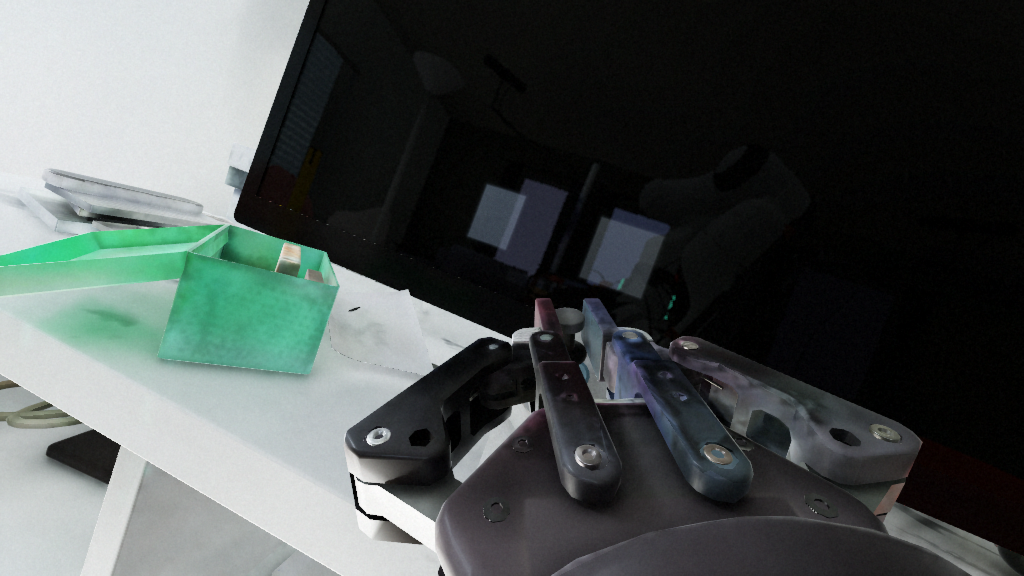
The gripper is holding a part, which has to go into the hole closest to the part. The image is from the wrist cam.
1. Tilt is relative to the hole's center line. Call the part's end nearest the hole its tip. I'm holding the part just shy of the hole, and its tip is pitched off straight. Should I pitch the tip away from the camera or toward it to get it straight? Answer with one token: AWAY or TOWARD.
AWAY
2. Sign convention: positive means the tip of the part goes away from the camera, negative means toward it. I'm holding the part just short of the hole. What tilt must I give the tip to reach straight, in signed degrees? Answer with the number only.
8.5
